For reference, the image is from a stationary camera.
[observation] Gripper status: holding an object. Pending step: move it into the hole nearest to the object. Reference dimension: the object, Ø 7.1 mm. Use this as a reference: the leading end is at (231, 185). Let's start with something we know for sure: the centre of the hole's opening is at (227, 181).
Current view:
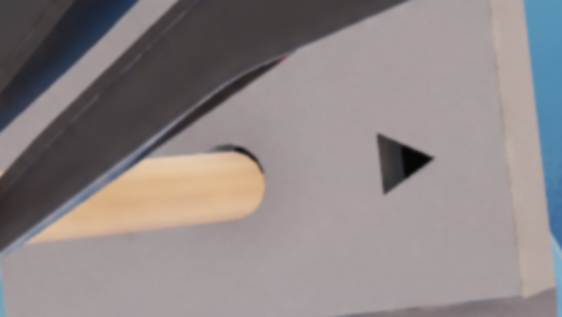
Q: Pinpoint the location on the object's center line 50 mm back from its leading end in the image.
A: (166, 192)
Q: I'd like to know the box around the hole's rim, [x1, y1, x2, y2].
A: [191, 144, 263, 218]
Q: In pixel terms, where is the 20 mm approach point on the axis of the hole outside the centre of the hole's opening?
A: (202, 184)
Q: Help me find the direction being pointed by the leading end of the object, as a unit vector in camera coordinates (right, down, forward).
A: [0.13, 0.01, 0.99]
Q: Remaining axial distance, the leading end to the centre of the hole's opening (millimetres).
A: Can't tell exactly from nearly end-on: about 0 to 53 mm. A side view would settle it.
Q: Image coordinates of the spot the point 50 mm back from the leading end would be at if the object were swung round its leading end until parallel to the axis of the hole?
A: (164, 193)
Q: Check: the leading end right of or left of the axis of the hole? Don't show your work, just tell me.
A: right
